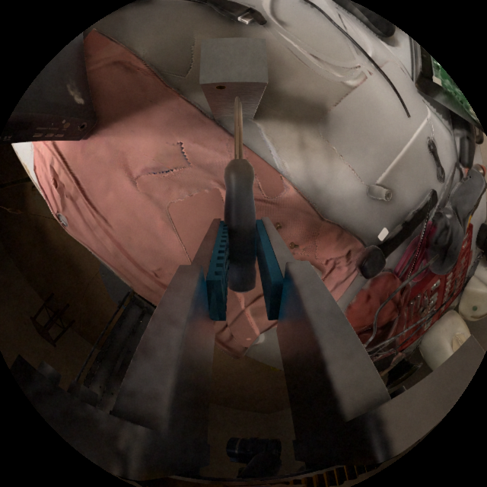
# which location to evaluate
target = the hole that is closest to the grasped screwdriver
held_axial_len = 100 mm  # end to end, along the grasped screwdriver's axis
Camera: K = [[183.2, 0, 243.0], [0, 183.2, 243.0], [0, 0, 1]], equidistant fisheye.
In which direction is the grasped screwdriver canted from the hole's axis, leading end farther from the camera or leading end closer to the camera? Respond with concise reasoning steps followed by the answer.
If it were straight, the grasped screwdriver would be seen about 68° from end-on
It's seen about 57° from end-on
Its tail end leans 68 - 57 = 11° closer to the camera, so its leading end points farther from the camera
Final answer: farther
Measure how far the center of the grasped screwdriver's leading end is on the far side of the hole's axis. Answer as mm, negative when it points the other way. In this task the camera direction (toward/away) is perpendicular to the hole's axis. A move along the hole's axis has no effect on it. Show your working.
Leading end at (237, 96), hole at (220, 87)
Gap along the axis ≈ 2.2 mm
Pushed straight in, it lands at (237, 92)
Its miss has a component of 5.8 px farther from the camera
Scale that way ≈ 0.76 px/mm
Offset = 5.8 / 0.76 = 7.6 mm
Final answer: 7.6
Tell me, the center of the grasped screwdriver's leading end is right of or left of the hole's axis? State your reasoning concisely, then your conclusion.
Leading end at (237, 96), hole at (220, 87)
Gap along the axis ≈ 2.2 mm
Pushed straight in, it lands at (237, 92)
Its miss has a component of 16.8 px right
Scale that way ≈ 2.07 px/mm
Offset = 16.8 / 2.07 = 8.1 mm
Final answer: right
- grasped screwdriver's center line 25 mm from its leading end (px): (238, 138)
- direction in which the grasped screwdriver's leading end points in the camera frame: [-0.03, -0.97, -0.22]
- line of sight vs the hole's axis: 65°
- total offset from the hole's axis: 11.2 mm
